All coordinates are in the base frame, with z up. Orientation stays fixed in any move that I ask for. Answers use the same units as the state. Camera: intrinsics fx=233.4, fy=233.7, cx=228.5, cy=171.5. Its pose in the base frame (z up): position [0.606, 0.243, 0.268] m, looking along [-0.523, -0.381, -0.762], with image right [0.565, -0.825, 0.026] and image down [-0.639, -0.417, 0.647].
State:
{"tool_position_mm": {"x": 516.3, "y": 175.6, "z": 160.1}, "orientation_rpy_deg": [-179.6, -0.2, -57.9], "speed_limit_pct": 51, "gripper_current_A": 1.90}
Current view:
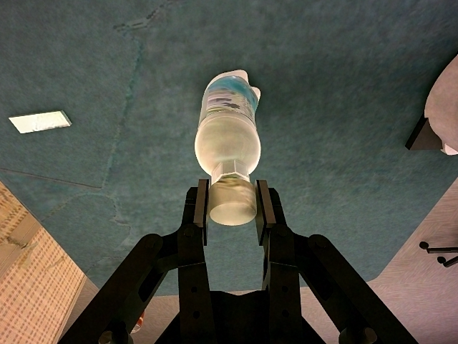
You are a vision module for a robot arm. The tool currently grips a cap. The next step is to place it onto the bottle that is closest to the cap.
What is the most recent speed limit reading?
51%
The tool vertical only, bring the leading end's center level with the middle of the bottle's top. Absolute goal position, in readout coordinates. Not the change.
{"x": 516.3, "y": 175.6, "z": 157.2}
